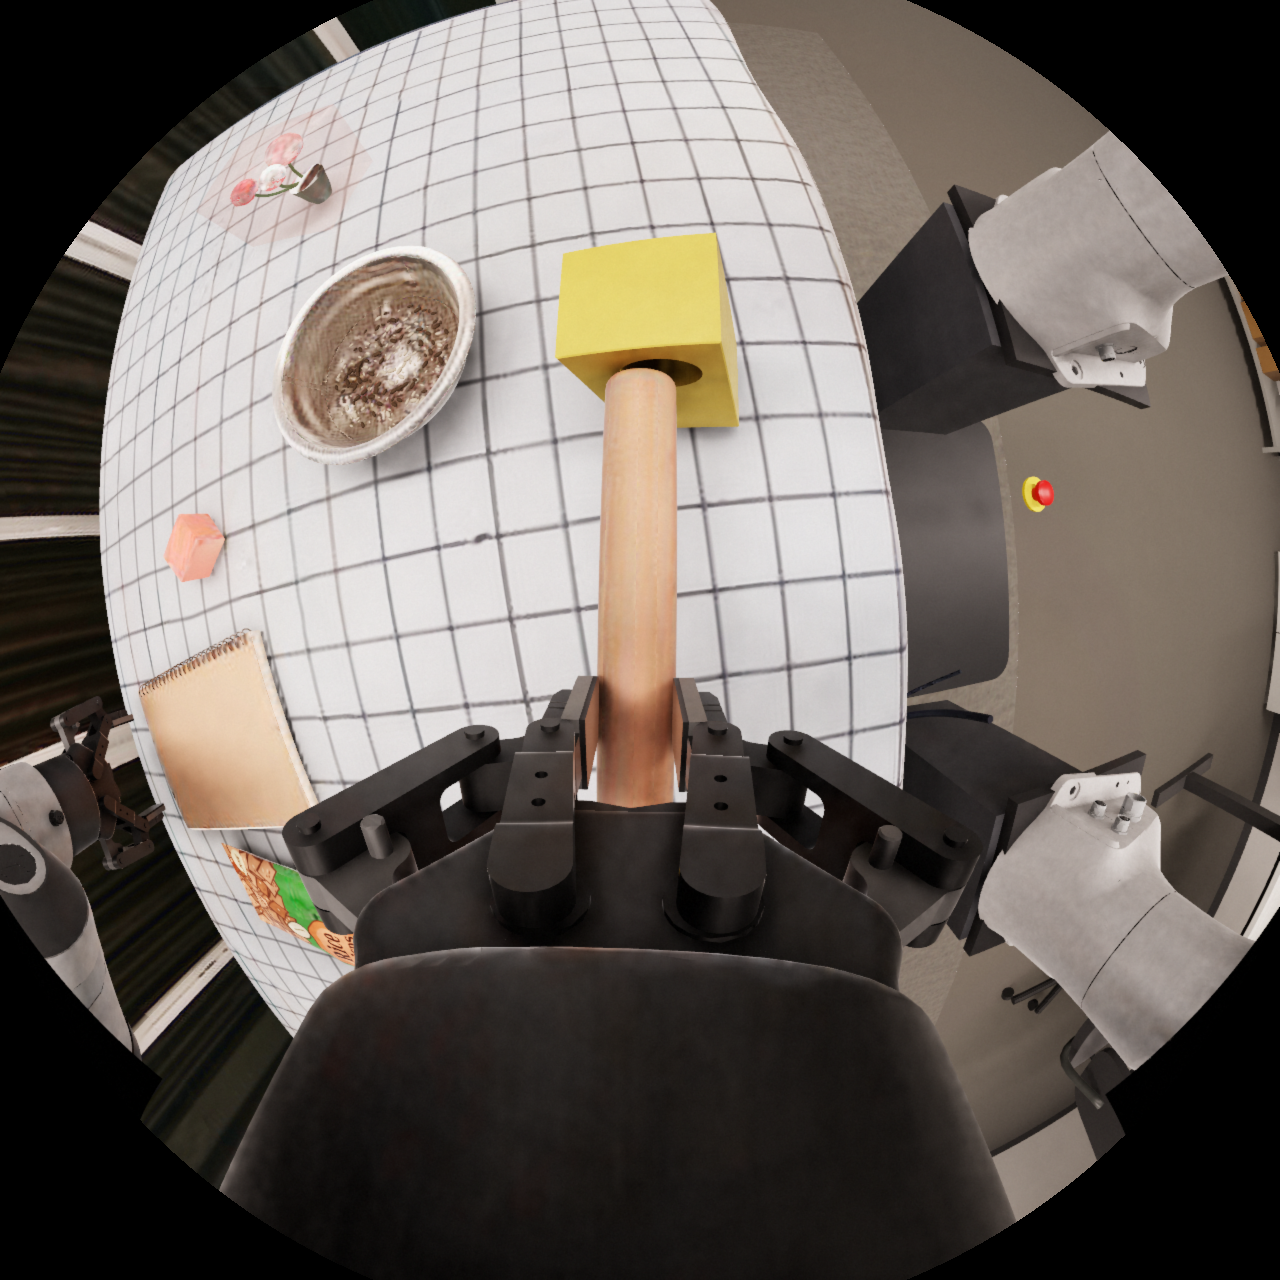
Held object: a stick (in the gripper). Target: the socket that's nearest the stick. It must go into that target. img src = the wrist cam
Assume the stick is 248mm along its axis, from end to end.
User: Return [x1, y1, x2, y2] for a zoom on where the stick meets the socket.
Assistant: [450, 330, 800, 680]
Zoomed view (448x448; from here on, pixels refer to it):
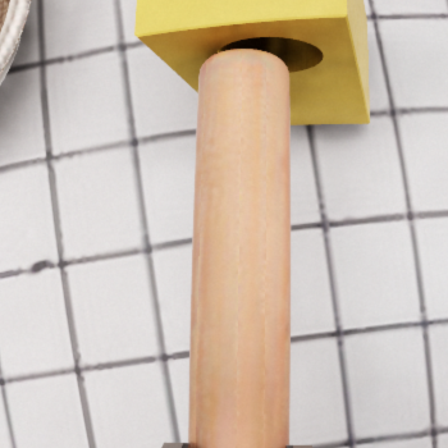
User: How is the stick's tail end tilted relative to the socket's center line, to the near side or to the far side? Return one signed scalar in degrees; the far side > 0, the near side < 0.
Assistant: -11
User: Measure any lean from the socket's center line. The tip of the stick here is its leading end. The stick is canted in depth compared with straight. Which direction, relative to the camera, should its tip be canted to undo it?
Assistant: Toward the camera
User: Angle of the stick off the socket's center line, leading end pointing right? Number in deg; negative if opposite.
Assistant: 0
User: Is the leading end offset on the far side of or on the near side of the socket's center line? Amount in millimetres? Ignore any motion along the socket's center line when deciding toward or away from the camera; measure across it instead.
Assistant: 0.7 mm to the near side
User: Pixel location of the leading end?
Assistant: (243, 66)
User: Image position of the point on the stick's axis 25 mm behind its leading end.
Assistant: (242, 136)
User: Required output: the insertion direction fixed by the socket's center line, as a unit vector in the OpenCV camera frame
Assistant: [0.01, -0.99, -0.16]
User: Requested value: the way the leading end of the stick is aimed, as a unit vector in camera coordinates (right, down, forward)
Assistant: [0.01, -1.00, 0.03]
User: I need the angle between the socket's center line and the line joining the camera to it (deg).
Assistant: 67
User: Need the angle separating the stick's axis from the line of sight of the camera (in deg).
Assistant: 58
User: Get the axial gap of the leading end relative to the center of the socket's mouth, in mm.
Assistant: 3.7
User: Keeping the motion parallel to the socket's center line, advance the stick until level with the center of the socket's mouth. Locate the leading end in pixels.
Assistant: (243, 55)
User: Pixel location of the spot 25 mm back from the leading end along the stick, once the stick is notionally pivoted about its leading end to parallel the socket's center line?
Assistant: (242, 142)
